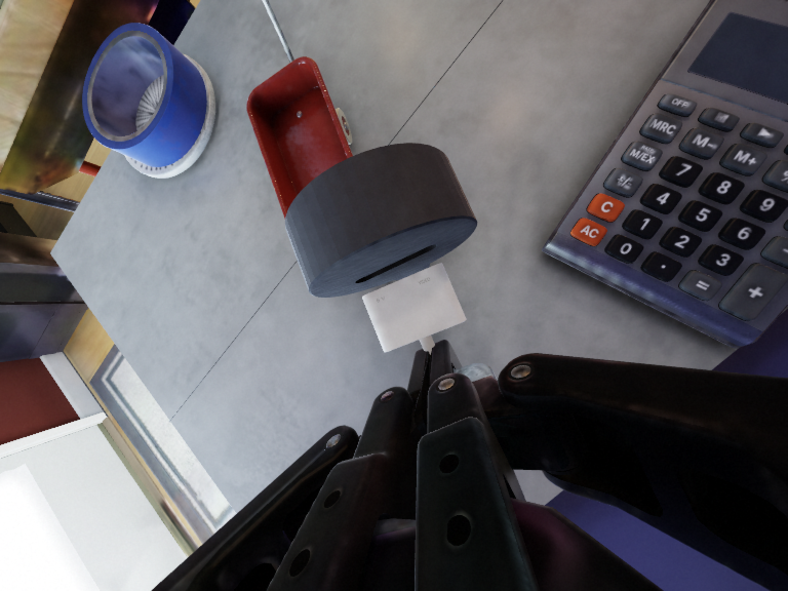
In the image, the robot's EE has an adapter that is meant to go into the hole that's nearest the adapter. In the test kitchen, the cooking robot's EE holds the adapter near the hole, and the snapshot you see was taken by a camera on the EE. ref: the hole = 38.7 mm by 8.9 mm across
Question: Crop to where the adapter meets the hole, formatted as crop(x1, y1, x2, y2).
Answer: crop(300, 210, 470, 380)
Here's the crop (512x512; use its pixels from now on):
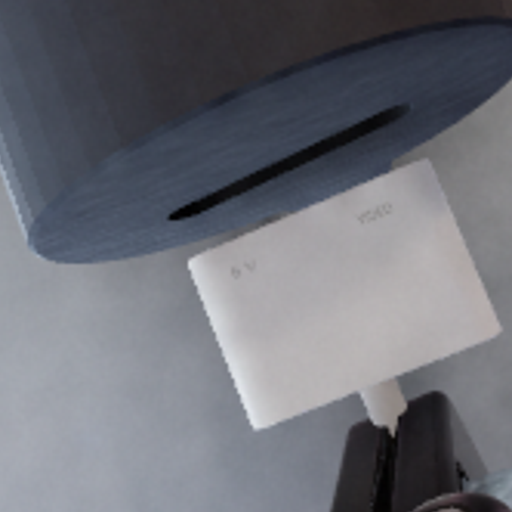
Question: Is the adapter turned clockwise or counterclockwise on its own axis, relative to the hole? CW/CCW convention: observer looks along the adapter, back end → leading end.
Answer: Clockwise
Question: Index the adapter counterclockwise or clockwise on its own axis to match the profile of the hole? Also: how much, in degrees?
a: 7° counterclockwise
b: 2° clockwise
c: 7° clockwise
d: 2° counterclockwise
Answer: a
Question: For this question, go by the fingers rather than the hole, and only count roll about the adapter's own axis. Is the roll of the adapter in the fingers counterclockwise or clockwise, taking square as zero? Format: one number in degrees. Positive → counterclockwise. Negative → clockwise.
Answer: -8
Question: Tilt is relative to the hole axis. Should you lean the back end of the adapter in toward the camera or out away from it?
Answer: toward
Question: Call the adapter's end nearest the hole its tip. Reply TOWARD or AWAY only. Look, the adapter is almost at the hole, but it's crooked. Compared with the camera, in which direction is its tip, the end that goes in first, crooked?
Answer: TOWARD
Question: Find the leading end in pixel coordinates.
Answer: [305, 211]
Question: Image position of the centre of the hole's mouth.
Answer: [286, 165]
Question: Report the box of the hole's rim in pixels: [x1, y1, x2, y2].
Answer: [168, 104, 412, 220]
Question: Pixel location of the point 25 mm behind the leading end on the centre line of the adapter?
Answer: [372, 374]
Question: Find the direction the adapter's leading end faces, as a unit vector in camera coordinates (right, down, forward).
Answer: [-0.38, -0.92, 0.08]
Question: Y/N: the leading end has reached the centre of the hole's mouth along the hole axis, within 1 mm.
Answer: No
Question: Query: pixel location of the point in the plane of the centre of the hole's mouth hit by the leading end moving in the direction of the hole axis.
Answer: [287, 168]
